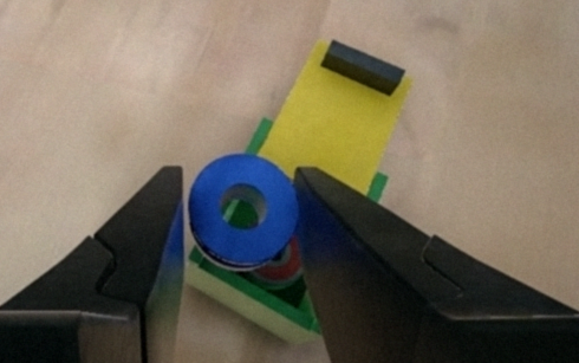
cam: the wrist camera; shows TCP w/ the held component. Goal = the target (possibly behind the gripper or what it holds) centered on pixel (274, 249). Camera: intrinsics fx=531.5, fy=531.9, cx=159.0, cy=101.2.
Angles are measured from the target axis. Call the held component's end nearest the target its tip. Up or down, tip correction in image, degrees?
Down 5°
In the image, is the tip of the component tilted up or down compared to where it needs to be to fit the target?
up
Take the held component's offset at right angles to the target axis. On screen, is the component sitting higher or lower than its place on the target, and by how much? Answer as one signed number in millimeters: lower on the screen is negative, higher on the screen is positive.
-2.0 mm
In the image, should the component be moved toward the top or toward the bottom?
Top
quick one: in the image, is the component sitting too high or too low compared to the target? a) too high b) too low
b
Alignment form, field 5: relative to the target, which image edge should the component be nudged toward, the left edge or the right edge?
Right edge
